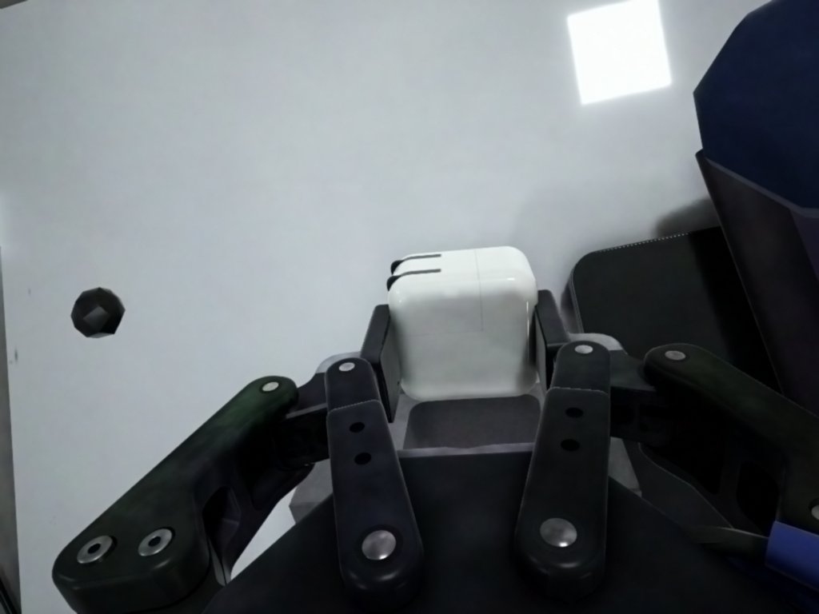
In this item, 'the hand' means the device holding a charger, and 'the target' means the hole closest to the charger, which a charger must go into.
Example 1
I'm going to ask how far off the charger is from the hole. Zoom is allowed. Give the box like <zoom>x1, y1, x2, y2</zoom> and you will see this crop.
<zoom>330, 220, 640, 530</zoom>
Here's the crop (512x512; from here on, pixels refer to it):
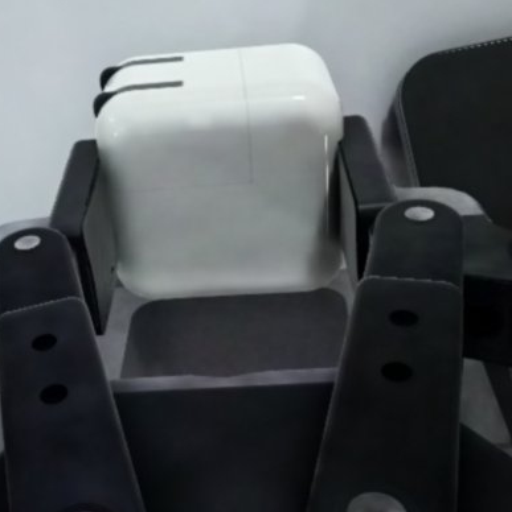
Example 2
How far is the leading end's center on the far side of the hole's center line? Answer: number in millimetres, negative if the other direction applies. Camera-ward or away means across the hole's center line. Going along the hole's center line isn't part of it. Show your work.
Leading end at (228, 264), hole at (235, 338)
Gap along the axis ≈ 12.4 mm
Pushed straight in, it lands at (236, 310)
Its miss has a component of 27.1 px away from the camera
Scale that way ≈ 2.96 px/mm
Offset = 27.1 / 2.96 = 9.2 mm
So: +9.2
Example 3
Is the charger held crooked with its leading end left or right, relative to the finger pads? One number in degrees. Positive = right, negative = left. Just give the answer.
-1
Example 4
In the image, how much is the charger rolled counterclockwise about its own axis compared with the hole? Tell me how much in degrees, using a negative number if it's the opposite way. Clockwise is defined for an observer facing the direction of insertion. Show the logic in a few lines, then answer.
Across its leading end, its midline runs from (137, 269) to (321, 259)
Matched to the hole, that would run from (138, 266) to (321, 262)
So it's rolled about 3° counterclockwise
So: +3
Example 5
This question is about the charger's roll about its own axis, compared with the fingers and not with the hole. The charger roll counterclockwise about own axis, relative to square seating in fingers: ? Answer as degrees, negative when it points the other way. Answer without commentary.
+1
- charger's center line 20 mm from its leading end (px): (222, 183)
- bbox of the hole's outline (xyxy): [115, 285, 360, 397]
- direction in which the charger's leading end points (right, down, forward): [0.12, 0.89, 0.45]
